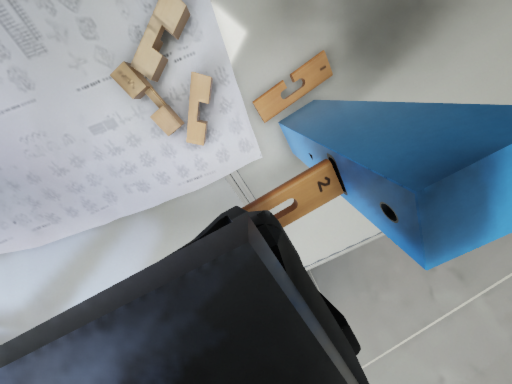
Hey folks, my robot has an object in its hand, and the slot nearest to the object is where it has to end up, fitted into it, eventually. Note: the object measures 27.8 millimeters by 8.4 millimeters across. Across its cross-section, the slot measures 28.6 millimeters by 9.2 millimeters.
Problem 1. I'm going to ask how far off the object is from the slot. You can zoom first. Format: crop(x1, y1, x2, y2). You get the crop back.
crop(250, 130, 370, 250)
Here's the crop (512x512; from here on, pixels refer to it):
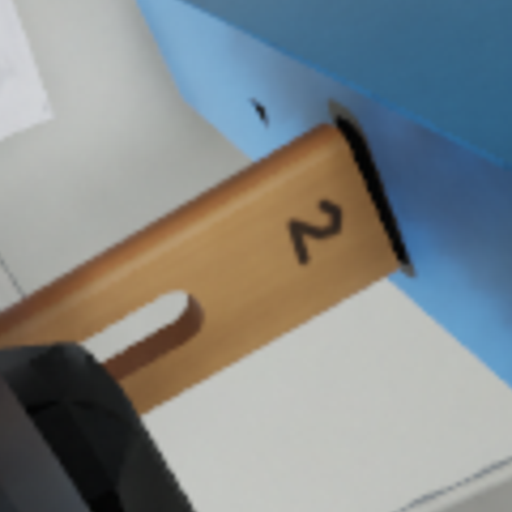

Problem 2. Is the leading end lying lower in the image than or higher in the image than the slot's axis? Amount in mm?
0.3 mm higher

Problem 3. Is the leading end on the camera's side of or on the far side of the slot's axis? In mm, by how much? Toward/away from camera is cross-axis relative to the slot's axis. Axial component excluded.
Unclear from this view: somewhere between 8.0 mm to the camera's side and 2.0 mm to the far side. I'd look again from closer, or from another side.

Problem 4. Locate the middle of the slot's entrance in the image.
[372, 192]

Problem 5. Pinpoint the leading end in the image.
[359, 198]

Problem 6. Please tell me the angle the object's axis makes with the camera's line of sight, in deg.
72

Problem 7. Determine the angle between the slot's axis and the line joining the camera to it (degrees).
74

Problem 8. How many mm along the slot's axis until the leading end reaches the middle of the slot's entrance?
2.2 mm

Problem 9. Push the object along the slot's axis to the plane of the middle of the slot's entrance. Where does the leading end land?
[372, 191]

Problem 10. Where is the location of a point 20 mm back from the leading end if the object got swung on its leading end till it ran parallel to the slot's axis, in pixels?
[247, 260]
